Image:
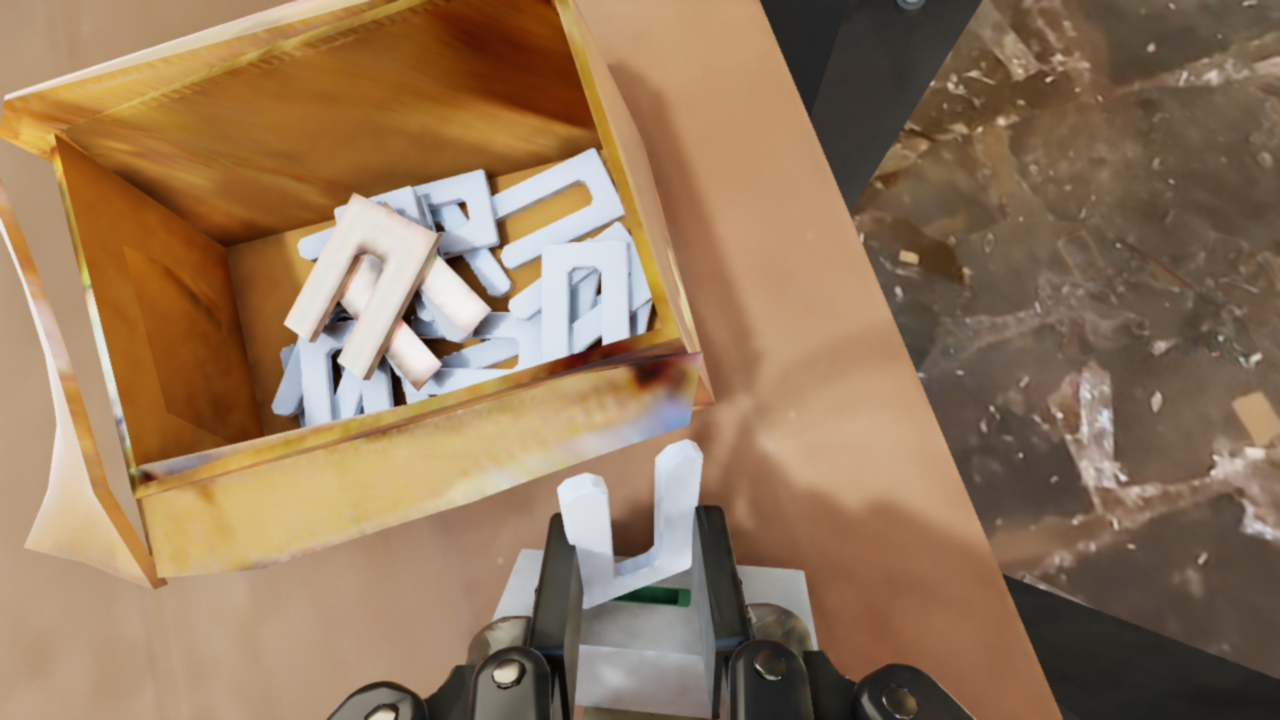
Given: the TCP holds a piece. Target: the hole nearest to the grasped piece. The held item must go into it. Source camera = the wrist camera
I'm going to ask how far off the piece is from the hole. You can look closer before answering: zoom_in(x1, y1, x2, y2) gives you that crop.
zoom_in(410, 300, 830, 720)
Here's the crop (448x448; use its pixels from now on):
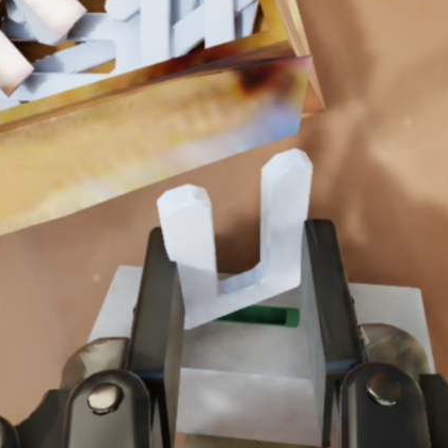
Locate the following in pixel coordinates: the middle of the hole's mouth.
(226, 312)
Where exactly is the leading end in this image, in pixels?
(240, 300)
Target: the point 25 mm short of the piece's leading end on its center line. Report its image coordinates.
(238, 246)
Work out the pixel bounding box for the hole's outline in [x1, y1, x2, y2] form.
[165, 299, 287, 325]
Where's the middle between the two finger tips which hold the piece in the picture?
(242, 253)
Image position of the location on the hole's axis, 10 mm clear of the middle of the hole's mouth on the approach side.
(225, 282)
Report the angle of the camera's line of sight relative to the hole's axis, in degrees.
43
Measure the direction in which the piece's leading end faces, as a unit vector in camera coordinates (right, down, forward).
[0.01, 0.72, 0.70]
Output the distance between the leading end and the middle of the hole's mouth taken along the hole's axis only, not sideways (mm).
10.1
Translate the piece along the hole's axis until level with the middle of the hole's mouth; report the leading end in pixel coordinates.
(241, 330)
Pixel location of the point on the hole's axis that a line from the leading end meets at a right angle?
(225, 282)
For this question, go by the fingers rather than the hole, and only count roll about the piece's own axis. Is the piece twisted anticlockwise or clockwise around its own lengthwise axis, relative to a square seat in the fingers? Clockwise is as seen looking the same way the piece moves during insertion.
Anticlockwise
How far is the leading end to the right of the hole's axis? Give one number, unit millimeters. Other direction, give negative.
3.6
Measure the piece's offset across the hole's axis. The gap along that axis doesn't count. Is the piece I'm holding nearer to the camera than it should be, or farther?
It's nearer than it should be.
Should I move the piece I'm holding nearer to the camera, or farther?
I should move it farther.
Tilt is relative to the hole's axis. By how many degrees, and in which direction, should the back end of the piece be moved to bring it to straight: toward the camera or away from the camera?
19°, away from the camera
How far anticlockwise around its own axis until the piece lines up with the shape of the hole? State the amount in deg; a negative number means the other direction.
-28
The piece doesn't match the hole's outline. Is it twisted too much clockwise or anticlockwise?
anticlockwise
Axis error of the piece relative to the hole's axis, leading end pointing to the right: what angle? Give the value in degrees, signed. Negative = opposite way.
1
